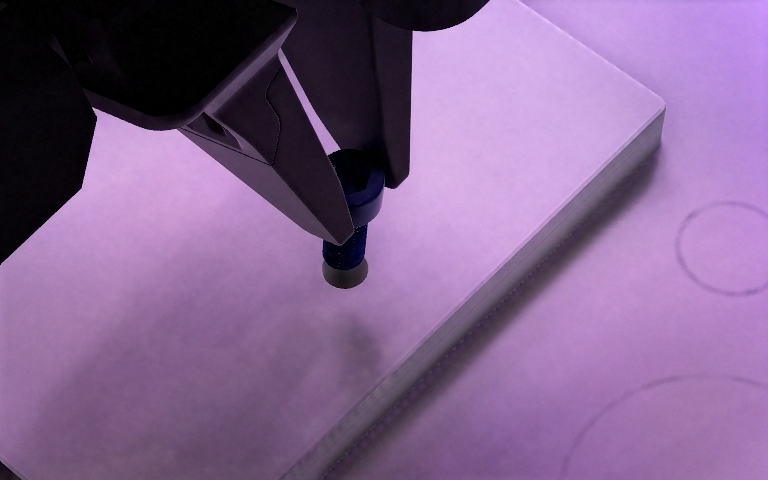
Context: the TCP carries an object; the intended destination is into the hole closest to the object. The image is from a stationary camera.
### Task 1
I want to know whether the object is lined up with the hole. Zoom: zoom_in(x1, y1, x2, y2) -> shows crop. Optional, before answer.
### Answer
zoom_in(200, 160, 430, 390)
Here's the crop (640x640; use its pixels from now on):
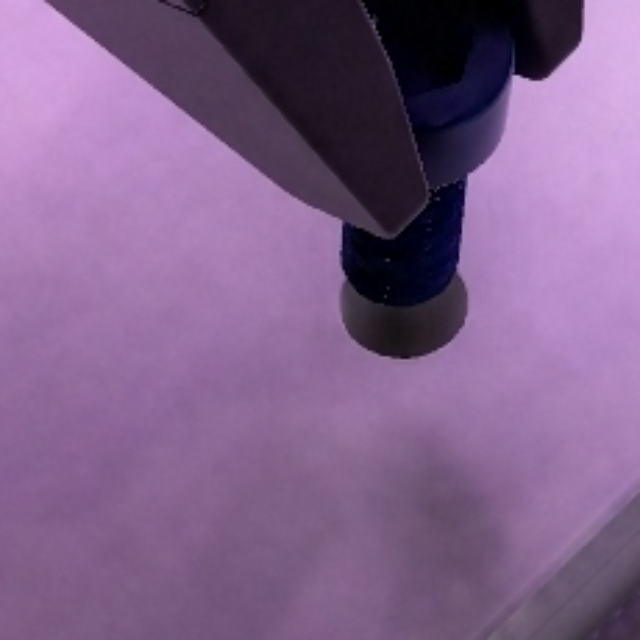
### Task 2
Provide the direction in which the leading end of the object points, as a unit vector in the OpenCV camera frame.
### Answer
[-0.08, 0.49, 0.87]
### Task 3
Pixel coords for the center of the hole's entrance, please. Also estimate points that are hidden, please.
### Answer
[403, 302]
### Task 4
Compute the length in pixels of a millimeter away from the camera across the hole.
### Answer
11.9
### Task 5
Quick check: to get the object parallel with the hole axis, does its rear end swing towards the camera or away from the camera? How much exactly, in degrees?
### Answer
4° away
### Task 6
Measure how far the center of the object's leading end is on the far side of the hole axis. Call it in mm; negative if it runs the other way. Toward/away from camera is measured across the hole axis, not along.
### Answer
-3
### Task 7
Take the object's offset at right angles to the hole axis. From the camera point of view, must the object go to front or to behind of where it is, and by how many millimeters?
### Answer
To behind, 3 mm
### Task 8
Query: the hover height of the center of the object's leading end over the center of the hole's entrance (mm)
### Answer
10
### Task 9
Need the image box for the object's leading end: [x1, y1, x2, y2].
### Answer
[340, 208, 458, 310]
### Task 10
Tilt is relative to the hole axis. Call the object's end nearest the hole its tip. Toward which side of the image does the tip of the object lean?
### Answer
Left
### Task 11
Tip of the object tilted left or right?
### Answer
Left
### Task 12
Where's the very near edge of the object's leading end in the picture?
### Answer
[400, 311]
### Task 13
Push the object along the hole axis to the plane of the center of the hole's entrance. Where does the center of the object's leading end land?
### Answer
[401, 339]
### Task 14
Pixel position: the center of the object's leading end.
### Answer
[399, 259]
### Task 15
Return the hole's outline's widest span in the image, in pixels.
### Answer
128
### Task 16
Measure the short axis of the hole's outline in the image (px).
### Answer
106
